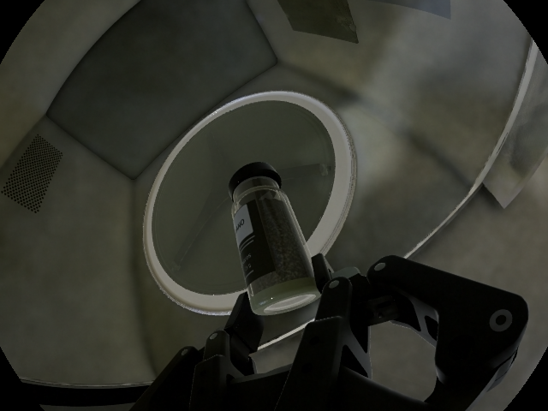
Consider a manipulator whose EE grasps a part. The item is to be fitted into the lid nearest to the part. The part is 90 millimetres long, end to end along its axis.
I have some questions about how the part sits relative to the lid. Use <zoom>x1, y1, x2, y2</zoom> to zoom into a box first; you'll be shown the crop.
<zoom>200, 80, 420, 300</zoom>
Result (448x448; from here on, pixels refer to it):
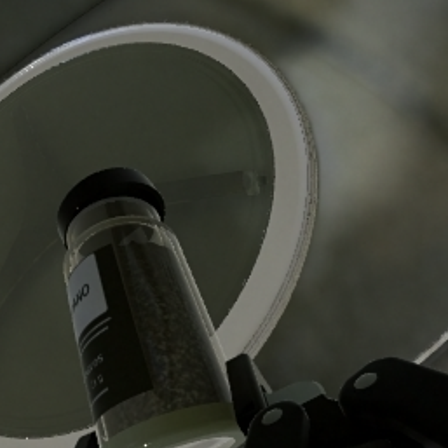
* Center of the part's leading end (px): [114, 233]
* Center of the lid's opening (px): [116, 227]
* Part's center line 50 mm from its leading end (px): [146, 342]
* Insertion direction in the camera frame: [-0.43, -0.67, 0.60]
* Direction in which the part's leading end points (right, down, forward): [-0.26, -0.73, 0.63]
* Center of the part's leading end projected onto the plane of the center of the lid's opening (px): [108, 224]
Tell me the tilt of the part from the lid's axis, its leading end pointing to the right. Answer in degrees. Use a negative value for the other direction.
11
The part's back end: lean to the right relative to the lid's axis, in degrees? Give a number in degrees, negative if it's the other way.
-11
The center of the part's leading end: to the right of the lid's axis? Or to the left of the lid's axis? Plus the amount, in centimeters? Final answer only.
Left, 0.21 cm
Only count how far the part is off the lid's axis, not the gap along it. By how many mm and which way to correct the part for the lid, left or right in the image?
2.1 mm right
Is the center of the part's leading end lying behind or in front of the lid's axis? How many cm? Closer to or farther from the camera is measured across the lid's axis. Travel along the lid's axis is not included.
In front, 0.44 cm
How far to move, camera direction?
4.4 mm away from the camera.
